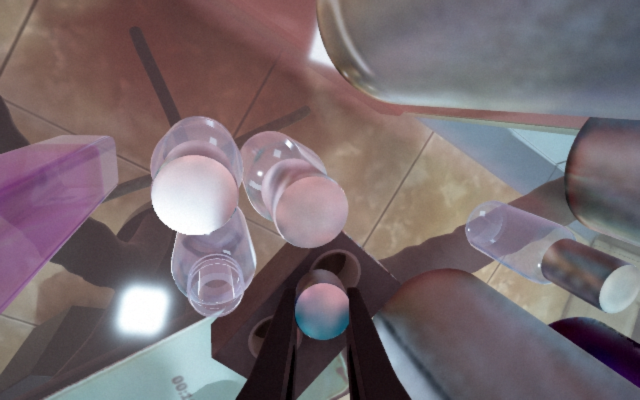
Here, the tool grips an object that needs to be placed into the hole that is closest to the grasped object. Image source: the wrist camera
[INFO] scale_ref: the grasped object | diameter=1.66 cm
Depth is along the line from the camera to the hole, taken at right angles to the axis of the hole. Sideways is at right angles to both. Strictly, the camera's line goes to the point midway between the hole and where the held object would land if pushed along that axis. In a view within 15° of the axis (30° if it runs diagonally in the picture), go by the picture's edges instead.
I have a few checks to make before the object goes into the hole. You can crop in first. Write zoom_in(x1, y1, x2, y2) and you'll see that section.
zoom_in(230, 210, 380, 360)
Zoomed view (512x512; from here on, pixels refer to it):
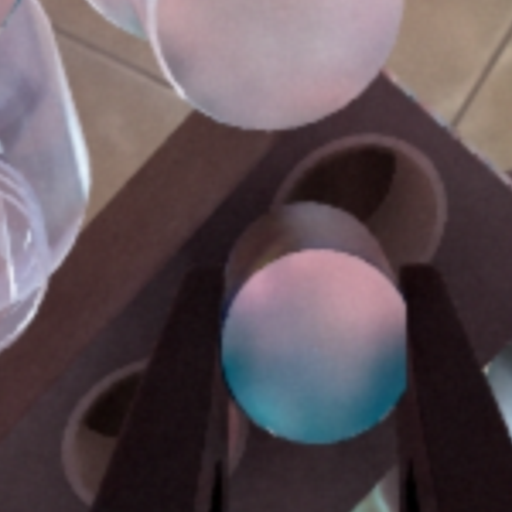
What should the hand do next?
Swing the object's tail end 3 degrees to the right and 20 degrees away from the viewer, pivoting on its leading end. Shift the object 7.8 mm to the right. Then push it straight in.
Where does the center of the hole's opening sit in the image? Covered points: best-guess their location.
(358, 222)
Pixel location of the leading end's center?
(306, 285)
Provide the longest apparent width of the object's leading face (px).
167 px
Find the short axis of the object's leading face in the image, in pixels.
164 px
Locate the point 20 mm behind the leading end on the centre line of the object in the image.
(317, 340)
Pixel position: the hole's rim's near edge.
(320, 158)
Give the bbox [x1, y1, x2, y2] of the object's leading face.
[223, 202, 388, 367]
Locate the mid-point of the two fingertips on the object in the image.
(312, 298)
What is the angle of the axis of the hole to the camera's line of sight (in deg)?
32 degrees
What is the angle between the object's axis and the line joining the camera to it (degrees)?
14 degrees
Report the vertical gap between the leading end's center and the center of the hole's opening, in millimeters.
4.3 mm
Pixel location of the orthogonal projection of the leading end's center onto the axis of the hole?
(371, 241)
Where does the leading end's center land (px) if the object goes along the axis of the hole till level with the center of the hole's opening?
(295, 264)
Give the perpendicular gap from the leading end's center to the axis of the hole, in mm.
7.8 mm
